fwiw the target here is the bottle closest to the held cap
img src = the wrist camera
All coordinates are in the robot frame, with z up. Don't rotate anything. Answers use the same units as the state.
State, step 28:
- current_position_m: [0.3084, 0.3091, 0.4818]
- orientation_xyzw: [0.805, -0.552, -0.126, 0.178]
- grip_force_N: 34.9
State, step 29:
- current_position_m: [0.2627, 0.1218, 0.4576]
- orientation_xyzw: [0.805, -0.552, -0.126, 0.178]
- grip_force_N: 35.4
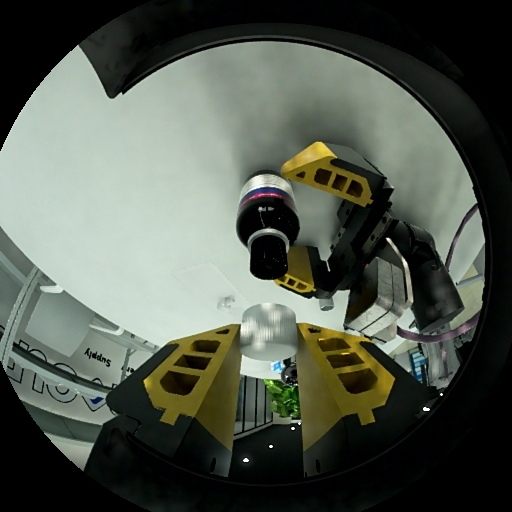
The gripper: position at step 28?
[0.3084, 0.3091, 0.4818]
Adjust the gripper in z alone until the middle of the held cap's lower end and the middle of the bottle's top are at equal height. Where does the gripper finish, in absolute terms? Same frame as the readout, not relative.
[0.2627, 0.1218, 0.4267]
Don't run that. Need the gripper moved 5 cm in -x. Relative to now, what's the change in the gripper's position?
[-0.0500, 0.0000, 0.0000]
